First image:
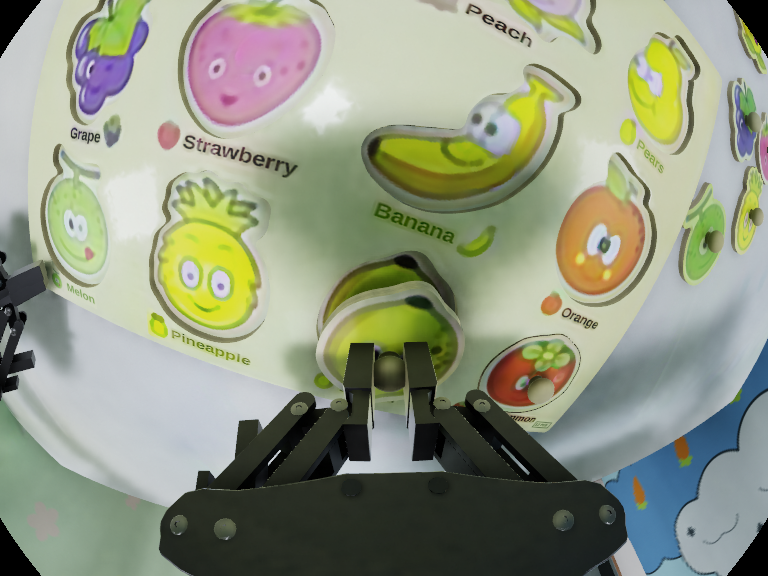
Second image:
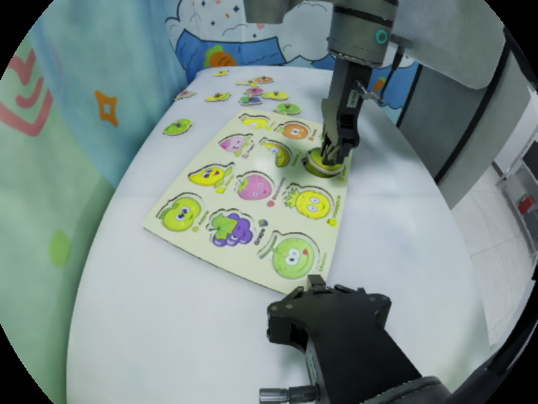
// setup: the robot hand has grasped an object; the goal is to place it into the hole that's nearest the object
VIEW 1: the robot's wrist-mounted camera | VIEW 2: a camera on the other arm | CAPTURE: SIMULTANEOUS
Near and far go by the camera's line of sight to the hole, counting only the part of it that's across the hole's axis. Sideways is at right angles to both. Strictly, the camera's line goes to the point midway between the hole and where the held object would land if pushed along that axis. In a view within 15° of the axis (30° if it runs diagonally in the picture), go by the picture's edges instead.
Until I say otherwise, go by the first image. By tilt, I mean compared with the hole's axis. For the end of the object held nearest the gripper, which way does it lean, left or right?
left
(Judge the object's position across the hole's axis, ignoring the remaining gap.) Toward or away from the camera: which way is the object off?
Away from the camera
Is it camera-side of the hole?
No.
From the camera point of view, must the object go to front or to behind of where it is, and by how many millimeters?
To front, 3.2 mm
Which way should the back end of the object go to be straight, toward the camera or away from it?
Toward the camera, by 9.0°.
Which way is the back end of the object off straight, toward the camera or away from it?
Away from the camera, by 9.0°.
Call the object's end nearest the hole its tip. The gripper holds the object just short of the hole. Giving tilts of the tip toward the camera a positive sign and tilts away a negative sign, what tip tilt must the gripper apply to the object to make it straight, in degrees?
-9.0°
